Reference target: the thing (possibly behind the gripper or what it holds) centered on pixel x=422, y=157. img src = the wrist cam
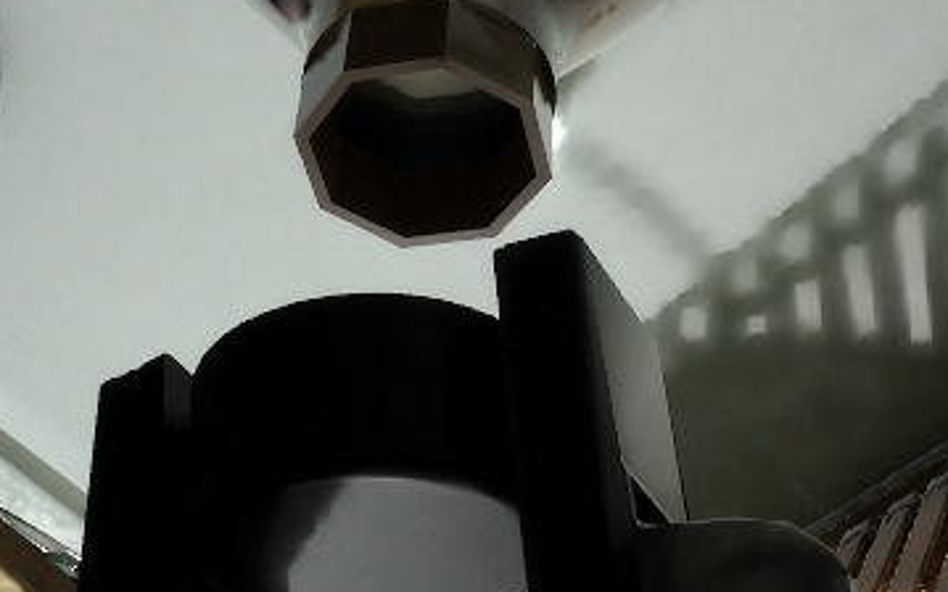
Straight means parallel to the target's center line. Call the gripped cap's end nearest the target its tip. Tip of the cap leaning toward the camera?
Yes
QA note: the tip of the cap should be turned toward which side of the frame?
Right
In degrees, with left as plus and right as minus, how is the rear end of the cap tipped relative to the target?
-6.5°
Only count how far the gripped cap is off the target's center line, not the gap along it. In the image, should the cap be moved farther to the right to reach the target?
Yes
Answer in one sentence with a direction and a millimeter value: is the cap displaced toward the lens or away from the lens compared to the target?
It is displaced 2.4 mm away from the lens.
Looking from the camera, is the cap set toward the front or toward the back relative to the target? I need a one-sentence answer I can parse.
It is set toward the back.
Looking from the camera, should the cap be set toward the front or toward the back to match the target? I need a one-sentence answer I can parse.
It should be set toward the front.
